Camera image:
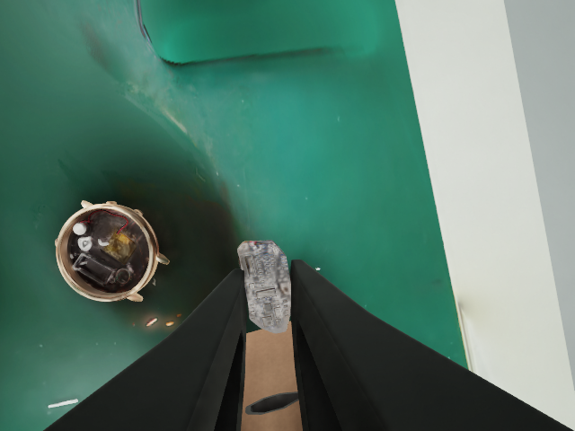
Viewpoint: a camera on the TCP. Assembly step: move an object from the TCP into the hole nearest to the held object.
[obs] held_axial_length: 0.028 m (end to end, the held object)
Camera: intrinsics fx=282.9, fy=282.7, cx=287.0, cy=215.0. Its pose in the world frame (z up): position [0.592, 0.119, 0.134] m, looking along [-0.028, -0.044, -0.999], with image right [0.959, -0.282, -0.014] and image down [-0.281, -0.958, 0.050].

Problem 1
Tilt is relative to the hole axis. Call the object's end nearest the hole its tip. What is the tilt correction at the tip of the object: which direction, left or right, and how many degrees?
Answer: Right, 6°

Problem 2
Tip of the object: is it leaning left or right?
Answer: Left.

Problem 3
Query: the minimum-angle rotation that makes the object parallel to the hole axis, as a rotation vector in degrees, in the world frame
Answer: [0, -2, 6]

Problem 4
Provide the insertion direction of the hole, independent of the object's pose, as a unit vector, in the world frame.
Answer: [0.00, -0.96, -0.29]

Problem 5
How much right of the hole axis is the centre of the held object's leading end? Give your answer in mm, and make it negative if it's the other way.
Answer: 8

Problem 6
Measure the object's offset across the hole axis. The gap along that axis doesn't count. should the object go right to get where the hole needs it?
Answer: no

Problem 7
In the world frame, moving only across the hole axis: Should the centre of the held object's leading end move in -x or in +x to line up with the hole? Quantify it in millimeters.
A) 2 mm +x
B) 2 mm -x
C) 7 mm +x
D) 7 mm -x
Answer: D

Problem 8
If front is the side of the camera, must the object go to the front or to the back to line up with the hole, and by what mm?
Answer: To the front, 1 mm.

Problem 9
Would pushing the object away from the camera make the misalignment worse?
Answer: Yes
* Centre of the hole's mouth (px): (274, 402)
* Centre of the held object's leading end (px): (278, 332)
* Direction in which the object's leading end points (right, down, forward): [0.17, 0.93, 0.33]
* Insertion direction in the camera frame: [0.27, 0.90, 0.33]
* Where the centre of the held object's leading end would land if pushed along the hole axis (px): (297, 384)
